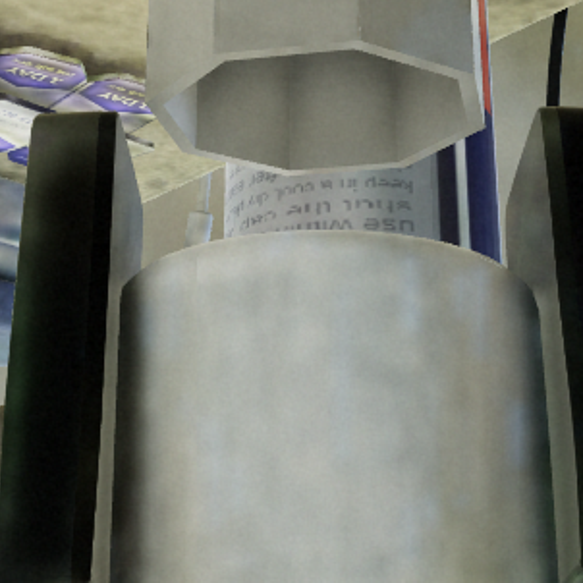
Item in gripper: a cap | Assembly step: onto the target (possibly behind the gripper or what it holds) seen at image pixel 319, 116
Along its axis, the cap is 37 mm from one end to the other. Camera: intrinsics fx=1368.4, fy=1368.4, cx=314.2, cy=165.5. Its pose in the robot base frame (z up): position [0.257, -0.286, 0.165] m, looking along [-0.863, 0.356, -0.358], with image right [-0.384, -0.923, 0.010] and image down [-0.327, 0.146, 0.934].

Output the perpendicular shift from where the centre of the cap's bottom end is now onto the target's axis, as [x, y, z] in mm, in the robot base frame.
[2.2, -0.4, 0.0]
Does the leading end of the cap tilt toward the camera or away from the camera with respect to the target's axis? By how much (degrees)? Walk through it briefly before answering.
If it were straight, the cap would be seen about 74° from end-on
It's seen about 71° from end-on
Its back end leans 74 - 71 = 3° toward the camera, so its leading end points away from the camera
Final answer: 3 degrees away
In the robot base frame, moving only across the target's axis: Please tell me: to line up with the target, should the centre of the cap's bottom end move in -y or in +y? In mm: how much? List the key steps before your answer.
Move right ≈ -0.4 mm, along [-0.38, -0.93, 0.00]
Move away from the camera ≈ -2.2 mm, along [-0.93, 0.38, 0.00]
y: -0.4 × -0.93 + -2.2 × 0.38 = -0.5 mm
Final answer: 0.5 mm -y
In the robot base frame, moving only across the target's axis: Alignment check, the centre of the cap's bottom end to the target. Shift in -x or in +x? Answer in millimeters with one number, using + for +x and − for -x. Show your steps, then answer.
Move right ≈ -0.4 mm, along [-0.38, -0.93, 0.00]
Move away from the camera ≈ -2.2 mm, along [-0.93, 0.38, 0.00]
x: -0.4 × -0.38 + -2.2 × -0.93 = 2.2 mm
Final answer: 2.2
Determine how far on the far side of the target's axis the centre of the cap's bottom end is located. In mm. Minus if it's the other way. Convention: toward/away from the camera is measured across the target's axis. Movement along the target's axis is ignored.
2.2
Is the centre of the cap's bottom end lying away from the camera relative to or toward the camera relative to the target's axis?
Away
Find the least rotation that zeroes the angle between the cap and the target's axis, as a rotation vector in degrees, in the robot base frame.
[-1, -3, 0]
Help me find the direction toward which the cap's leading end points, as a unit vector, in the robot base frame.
[-0.06, 0.02, -1.00]
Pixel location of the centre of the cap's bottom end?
(325, 296)
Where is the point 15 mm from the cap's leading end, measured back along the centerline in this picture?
(327, 474)
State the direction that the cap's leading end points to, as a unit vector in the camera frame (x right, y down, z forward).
[0.00, -0.91, 0.42]
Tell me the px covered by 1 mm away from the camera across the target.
4.5
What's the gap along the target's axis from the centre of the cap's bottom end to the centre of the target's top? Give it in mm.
15.7 mm
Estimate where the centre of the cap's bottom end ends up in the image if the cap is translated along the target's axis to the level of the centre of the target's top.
(323, 125)
